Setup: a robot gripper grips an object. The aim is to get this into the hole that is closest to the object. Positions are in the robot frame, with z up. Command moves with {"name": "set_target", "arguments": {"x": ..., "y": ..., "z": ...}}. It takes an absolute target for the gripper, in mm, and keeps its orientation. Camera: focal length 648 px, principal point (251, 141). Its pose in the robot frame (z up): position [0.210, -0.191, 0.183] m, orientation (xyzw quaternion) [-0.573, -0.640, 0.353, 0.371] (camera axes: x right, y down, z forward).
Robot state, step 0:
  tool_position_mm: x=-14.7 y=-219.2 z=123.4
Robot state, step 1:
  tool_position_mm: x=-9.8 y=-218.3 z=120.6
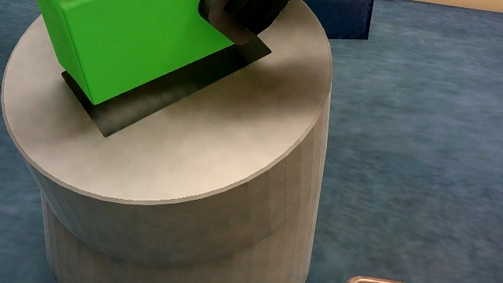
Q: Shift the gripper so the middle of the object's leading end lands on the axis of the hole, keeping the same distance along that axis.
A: {"name": "set_target", "arguments": {"x": -9.3, "y": -216.0, "z": 120.6}}

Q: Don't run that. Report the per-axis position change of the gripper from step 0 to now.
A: x=4.9 y=0.9 z=-2.8
